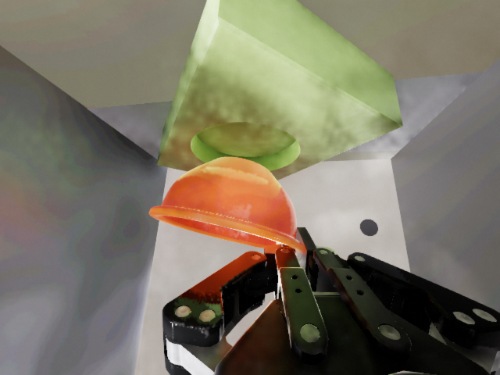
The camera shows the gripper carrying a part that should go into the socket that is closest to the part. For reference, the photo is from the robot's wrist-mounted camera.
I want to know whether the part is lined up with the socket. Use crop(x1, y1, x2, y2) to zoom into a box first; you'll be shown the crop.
crop(160, 90, 350, 280)
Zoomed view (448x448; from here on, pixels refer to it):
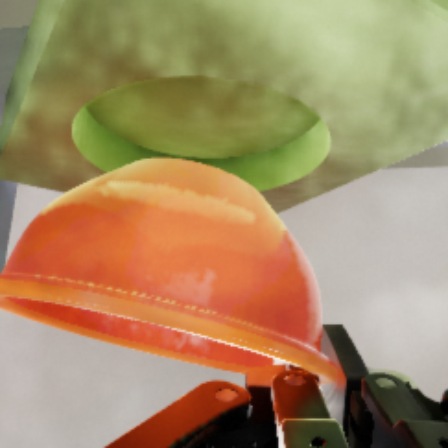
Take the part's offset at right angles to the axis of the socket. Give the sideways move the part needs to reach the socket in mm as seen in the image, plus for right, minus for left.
+1.5 mm
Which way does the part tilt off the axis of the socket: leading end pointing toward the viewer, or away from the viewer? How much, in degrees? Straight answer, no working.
away, 1°
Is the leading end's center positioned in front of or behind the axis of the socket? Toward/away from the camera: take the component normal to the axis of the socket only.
behind
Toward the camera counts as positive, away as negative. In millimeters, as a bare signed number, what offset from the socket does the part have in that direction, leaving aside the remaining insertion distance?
-15.0
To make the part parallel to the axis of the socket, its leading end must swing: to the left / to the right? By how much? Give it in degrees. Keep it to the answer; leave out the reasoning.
left, 11°
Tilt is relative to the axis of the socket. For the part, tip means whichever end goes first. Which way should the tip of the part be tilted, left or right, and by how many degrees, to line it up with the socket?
Left, 11 degrees
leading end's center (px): [194, 192]
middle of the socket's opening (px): [201, 150]
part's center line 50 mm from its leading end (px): [157, 337]
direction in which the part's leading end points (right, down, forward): [0.22, -0.92, 0.32]
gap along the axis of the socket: 8.8 mm
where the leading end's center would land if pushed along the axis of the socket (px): [196, 169]
